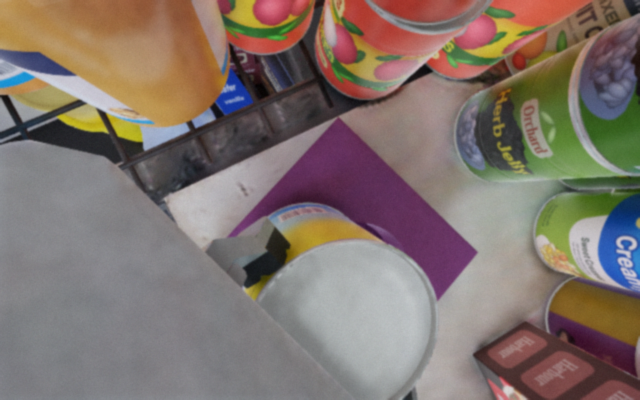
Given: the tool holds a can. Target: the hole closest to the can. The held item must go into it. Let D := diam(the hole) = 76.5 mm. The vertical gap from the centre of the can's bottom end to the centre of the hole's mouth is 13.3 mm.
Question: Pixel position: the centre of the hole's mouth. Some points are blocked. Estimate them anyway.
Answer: (356, 281)

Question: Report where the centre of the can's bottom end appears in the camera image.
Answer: (305, 264)

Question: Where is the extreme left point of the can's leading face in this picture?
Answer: (240, 268)

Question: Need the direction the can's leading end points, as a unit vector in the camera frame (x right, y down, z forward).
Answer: [-0.24, -0.16, 0.96]

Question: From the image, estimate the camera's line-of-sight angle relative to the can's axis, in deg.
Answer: 23

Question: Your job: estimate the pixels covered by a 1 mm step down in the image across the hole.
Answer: 1.5

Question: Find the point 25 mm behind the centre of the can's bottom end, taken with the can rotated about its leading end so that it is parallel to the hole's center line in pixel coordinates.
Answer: (310, 274)

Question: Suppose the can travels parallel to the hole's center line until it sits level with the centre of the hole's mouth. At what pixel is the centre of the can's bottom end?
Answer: (303, 260)

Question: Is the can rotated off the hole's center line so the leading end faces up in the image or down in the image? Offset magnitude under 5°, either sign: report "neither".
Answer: up

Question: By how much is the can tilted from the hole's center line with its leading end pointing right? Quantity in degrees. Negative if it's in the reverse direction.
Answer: -6

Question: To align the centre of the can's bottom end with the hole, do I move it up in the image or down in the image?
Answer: down

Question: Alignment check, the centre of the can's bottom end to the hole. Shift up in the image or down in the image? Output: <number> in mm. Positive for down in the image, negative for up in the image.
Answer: 14.5
